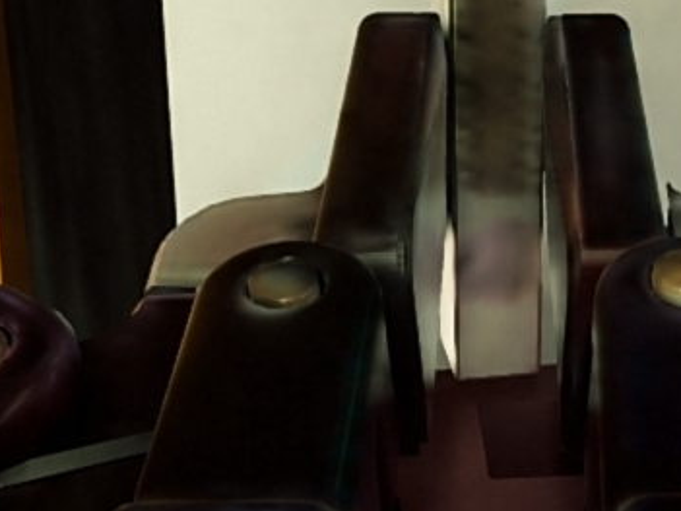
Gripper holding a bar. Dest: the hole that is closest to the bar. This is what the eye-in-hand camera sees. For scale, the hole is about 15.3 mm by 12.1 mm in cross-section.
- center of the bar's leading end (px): (489, 357)
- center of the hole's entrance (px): (540, 436)
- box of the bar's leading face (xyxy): [440, 330, 541, 385]
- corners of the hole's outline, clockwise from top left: (476, 403), (586, 397), (610, 473), (488, 480)
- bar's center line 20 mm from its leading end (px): (487, 181)
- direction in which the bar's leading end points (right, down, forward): [0.00, 0.90, 0.44]
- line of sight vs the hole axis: 59 deg
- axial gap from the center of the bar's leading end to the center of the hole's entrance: 5 mm
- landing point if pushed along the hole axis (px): (489, 397)

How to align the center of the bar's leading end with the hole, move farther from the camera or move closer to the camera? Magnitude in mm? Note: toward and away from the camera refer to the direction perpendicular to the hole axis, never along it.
8 mm closer

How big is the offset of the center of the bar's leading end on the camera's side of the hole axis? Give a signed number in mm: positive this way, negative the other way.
-8

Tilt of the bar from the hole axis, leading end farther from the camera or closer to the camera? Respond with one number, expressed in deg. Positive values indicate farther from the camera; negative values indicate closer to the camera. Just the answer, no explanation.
0

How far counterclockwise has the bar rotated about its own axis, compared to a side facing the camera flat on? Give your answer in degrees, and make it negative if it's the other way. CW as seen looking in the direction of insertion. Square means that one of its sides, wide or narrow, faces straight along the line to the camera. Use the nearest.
10

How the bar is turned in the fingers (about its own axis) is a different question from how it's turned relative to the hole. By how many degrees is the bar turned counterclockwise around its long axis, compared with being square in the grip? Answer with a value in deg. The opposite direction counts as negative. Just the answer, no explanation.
11
